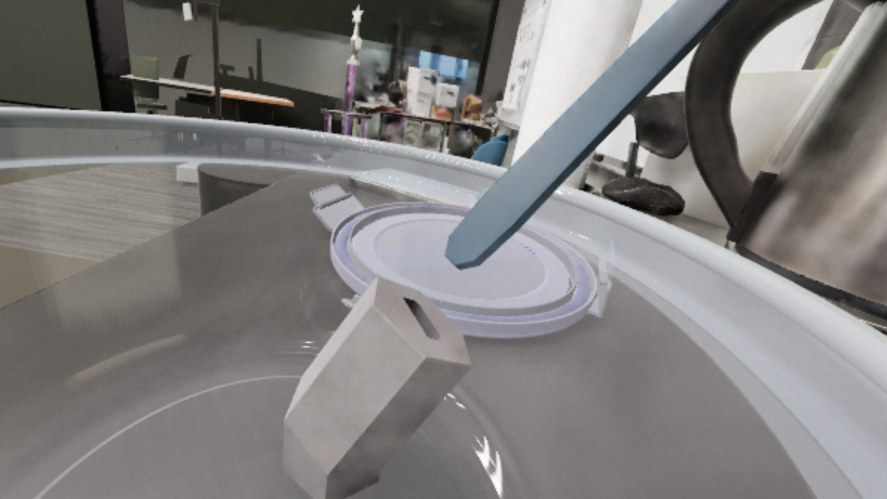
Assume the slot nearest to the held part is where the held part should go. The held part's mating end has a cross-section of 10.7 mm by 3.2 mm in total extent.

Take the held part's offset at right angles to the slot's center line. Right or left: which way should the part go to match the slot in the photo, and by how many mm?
Right, 2.4 mm
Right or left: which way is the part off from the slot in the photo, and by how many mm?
Left, 2.4 mm
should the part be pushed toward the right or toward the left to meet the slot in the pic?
toward the right
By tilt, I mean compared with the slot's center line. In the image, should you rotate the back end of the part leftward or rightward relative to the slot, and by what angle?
Leftward, 6°
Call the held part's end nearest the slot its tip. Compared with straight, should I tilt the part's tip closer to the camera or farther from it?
Farther from the camera.
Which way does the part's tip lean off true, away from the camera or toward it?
Toward
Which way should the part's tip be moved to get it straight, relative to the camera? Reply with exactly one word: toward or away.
away
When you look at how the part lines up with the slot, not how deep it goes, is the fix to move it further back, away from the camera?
Yes
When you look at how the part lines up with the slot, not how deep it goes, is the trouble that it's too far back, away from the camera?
No
